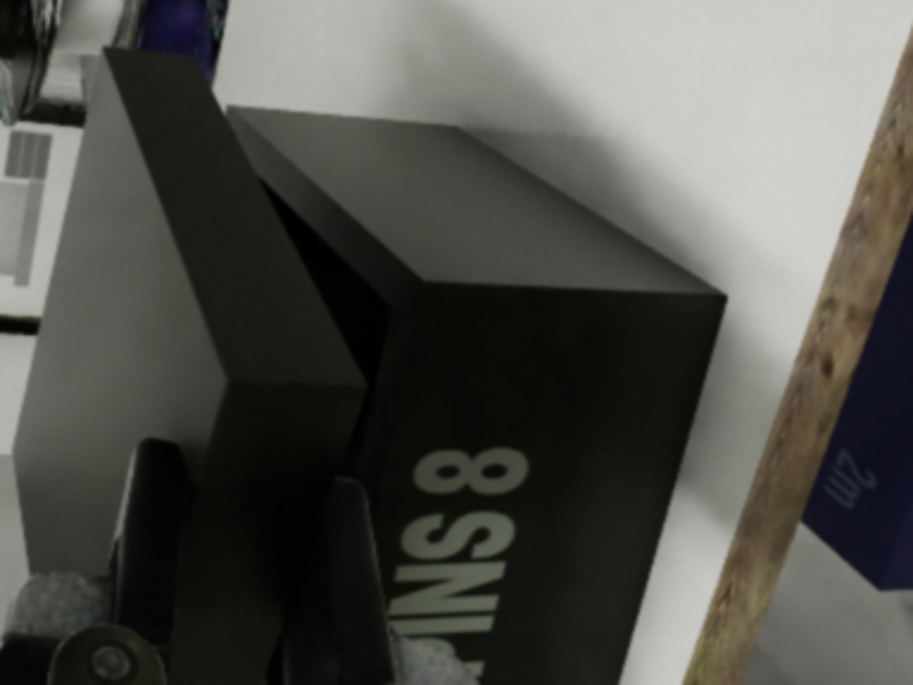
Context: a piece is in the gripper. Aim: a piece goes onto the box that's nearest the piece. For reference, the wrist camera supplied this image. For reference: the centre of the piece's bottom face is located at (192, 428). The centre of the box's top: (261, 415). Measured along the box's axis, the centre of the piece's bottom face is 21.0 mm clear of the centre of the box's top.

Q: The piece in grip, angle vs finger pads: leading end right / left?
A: Right

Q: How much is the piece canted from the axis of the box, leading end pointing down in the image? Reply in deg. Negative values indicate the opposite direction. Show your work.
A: Leading end at (192, 428)
10 mm back along its center line: (138, 427)
If it were straight, that would be at (138, 428)
The difference has a component of 1.3 px up in the image
At about 5.91 px/mm, that's 1.3 / 5.91 = 0.2 mm
Its tail end leans asin(0.2 / 10) = 1° that way, so its leading end points down in the image
Answer: 1

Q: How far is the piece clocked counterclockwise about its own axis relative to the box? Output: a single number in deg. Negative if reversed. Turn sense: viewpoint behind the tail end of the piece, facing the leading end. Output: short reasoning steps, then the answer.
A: Across its leading end, its midline runs from (133, 629) to (263, 187)
Matched to the box, that would run from (144, 669) to (245, 162)
So it's rolled about 12° clockwise
Answer: -12

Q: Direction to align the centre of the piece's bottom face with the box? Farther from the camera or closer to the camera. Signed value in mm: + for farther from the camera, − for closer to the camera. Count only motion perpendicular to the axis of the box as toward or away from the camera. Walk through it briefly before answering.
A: Leading end at (192, 428), box at (261, 415)
Gap along the axis ≈ 21.0 mm
Pushed straight on, it lands at (301, 428)
Its miss has a component of 40.4 px closer to the camera
Scale that way ≈ 2.01 px/mm
Offset = 40.4 / 2.01 = 20.1 mm
Answer: 20.1
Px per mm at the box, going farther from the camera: 1.9
